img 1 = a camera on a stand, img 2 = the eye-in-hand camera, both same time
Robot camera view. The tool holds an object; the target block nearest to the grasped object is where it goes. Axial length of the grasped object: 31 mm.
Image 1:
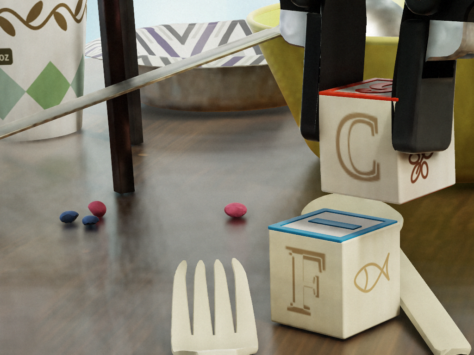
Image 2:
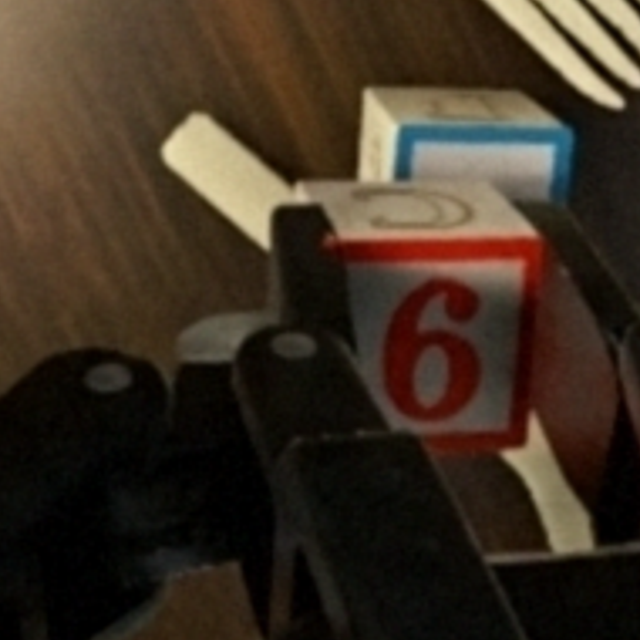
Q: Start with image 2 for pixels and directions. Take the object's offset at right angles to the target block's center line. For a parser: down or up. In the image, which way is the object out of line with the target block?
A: down
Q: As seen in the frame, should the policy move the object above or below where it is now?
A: Above
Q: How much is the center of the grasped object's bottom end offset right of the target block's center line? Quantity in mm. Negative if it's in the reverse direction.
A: -16.0
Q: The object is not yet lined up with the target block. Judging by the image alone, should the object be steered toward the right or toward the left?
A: Toward the right
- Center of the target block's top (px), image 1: [333, 222]
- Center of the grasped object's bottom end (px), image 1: [388, 188]
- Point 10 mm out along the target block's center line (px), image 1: [332, 190]
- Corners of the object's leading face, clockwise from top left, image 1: [320, 192], [377, 172], [456, 184], [400, 205]
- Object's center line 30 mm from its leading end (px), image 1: [387, 88]
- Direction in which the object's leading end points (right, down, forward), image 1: [0.03, 0.97, 0.23]
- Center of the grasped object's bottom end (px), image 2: [388, 275]
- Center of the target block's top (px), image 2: [478, 214]
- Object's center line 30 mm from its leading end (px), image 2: [425, 350]
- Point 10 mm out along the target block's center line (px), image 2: [493, 231]
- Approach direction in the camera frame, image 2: [0.00, -0.22, 0.98]
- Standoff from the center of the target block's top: 11.6 mm
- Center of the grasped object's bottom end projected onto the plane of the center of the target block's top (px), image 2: [377, 252]
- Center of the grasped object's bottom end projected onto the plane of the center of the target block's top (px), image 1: [389, 226]
